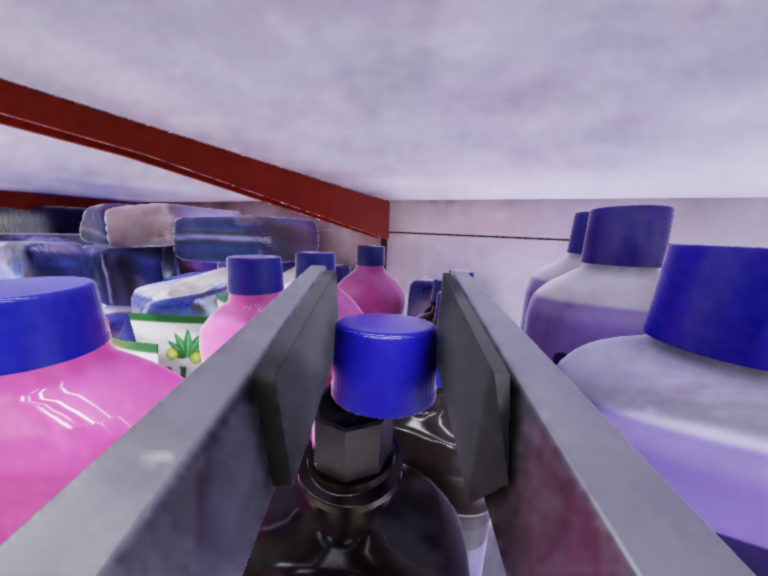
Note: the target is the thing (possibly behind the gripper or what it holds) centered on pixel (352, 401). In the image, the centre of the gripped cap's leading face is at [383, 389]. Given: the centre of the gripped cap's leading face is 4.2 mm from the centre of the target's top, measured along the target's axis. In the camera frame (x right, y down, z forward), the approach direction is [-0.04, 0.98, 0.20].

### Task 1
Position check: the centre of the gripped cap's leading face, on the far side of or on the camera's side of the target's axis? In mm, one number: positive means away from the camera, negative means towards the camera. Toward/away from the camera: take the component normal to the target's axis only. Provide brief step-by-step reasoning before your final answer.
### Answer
Leading end at [383, 389], target at [352, 401]
Gap along the axis ≈ 4.2 mm
Pushed straight on, it lands at [382, 403]
Its miss has a component of 1.3 px towards the camera
Scale that way ≈ 2.23 px/mm
Offset = 1.3 / 2.23 = 0.6 mm
=> -0.6
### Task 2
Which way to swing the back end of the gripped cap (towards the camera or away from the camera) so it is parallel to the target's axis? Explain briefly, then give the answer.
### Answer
If it were straight, the gripped cap would be seen about 58° from end-on
It's seen about 64° from end-on
Its back end leans 64 - 58 = 6° away from the camera, so its leading end points towards the camera
=> towards
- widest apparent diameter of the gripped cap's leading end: 105 px
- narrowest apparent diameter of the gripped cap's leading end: 49 px
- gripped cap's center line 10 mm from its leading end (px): [384, 354]
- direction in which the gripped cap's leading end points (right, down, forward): [-0.04, 1.00, 0.09]
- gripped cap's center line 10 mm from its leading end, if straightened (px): [385, 356]
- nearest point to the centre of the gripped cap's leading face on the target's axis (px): [353, 388]
